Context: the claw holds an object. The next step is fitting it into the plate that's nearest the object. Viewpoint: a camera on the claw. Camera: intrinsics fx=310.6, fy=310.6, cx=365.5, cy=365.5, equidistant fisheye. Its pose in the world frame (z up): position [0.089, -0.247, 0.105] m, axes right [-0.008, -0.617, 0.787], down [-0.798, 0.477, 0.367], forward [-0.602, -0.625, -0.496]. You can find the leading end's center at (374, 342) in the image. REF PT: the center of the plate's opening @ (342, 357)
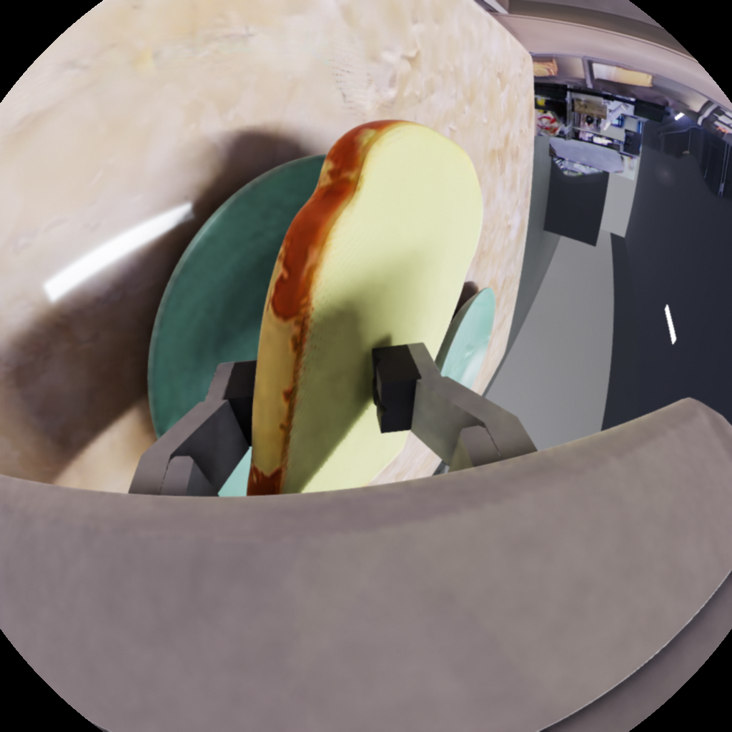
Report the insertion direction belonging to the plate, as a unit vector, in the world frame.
[0.00, 0.00, -1.00]
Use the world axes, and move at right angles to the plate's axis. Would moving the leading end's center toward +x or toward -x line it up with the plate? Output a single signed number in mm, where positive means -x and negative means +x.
24
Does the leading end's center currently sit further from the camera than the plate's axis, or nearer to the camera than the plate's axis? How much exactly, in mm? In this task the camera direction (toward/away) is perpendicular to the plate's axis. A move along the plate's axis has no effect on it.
Nearer, 25 mm
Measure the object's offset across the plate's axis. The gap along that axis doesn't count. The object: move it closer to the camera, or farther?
Farther
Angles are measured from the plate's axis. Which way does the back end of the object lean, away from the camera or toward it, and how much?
Away from the camera, 4 degrees.
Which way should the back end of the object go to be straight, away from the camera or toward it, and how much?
Toward the camera, 4 degrees.
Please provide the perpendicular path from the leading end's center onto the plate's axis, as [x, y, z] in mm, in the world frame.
[-24.3, -11.3, 0.0]
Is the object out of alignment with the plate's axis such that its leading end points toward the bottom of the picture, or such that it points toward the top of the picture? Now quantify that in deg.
Down, 1 degree
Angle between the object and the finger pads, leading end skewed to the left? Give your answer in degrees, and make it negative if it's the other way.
47
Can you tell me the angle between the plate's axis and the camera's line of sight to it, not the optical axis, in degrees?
56 degrees
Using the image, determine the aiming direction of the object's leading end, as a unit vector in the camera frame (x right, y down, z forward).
[-0.82, -0.36, 0.44]
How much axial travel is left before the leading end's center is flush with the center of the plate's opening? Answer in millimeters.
27 mm
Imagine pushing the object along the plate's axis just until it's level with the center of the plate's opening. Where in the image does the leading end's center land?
(320, 320)
